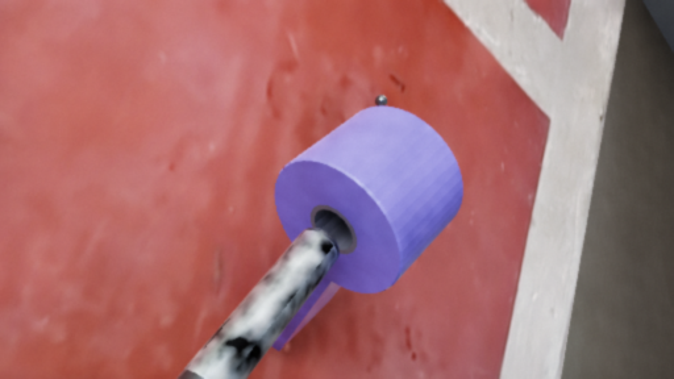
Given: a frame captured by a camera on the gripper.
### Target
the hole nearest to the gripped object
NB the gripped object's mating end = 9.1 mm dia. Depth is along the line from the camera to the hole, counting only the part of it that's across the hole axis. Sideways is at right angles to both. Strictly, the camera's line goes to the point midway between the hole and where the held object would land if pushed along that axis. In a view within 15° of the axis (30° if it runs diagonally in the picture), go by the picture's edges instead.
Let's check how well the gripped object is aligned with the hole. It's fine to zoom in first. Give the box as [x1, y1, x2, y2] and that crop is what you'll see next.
[180, 170, 370, 360]
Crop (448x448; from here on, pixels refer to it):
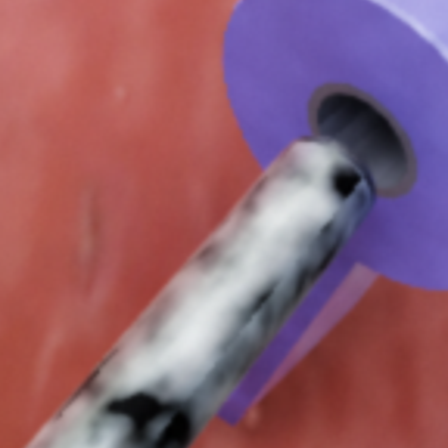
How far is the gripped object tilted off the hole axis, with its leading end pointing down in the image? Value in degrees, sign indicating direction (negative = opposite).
-7
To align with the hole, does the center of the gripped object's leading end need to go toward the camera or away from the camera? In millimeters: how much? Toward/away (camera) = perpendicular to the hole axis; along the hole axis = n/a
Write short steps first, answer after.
Leading end at [337, 169], hole at [361, 141]
Gap along the axis ≈ 5.0 mm
Pushed straight in, it lands at [371, 138]
Its miss has a component of 10.2 px toward the camera
Scale that way ≈ 6.36 px/mm
Offset = 10.2 / 6.36 = 1.6 mm
Answer: Away, 1.6 mm
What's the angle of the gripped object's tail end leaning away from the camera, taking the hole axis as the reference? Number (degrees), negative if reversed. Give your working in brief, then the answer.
If it were straight, the gripped object would be seen about 57° from end-on
It's seen about 56° from end-on
Its tail end leans 57 - 56 = 1° toward the camera, so its leading end points away from the camera
Answer: -1
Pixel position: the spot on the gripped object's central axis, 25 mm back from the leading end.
[163, 381]
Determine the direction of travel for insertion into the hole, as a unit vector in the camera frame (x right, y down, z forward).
[0.61, -0.50, 0.61]
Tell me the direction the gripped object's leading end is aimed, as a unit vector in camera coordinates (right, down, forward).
[0.51, -0.59, 0.62]
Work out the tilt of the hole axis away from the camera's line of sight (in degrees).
55°
